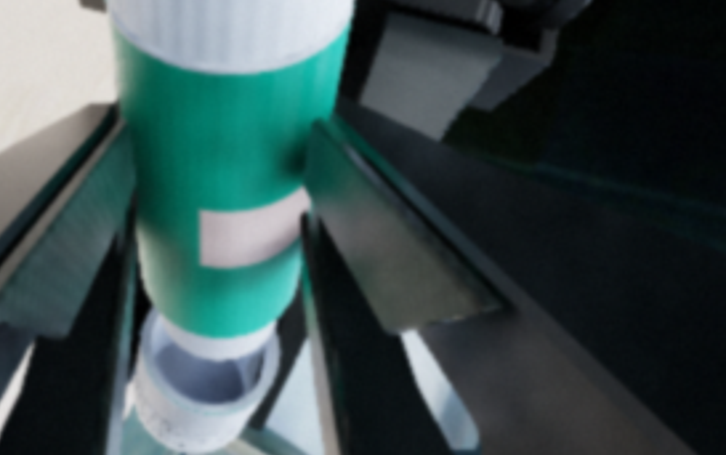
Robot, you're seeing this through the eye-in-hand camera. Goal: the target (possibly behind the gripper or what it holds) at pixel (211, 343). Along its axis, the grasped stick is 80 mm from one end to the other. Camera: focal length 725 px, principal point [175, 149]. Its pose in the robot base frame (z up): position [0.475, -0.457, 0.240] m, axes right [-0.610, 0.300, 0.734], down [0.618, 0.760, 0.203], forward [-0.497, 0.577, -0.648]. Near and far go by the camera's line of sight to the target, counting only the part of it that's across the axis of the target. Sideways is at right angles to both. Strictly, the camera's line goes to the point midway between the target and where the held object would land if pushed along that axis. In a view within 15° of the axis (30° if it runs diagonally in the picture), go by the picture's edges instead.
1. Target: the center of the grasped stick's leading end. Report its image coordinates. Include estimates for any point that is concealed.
[218, 303]
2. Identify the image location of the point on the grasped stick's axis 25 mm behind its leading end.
[221, 220]
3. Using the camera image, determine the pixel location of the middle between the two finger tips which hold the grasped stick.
[219, 153]
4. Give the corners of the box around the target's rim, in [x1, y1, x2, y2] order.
[150, 286, 270, 404]
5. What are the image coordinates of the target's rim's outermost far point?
[230, 291]
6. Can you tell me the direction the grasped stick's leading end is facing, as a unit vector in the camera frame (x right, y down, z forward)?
[0.03, 0.63, 0.78]
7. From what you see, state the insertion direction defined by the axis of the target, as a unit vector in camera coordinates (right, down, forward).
[-0.09, 0.57, 0.82]
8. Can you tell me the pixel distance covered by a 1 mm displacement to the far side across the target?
5.4
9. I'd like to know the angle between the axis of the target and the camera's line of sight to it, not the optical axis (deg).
21
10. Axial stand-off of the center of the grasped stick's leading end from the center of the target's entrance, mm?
10.6 mm
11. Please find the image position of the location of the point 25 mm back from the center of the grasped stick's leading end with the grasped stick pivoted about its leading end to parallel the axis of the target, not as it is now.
[244, 232]
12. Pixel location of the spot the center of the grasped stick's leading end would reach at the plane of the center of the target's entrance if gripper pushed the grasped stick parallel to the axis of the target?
[210, 326]
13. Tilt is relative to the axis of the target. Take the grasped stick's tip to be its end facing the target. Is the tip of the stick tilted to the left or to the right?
The tip is tilted to the right.
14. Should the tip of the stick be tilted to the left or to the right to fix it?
The tip should be tilted to the left.
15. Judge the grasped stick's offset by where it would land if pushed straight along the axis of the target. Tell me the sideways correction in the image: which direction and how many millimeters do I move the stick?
Right, 1.2 mm
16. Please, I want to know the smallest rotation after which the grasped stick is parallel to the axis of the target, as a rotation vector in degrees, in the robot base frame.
[-8, 0, -1]
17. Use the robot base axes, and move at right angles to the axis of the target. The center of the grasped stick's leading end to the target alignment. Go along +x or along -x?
+x
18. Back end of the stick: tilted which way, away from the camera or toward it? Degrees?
Away from the camera, 2°
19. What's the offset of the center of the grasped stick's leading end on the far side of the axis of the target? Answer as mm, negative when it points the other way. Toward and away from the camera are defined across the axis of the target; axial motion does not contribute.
2.9
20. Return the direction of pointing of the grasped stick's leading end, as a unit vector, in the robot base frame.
[-0.01, 0.94, -0.35]
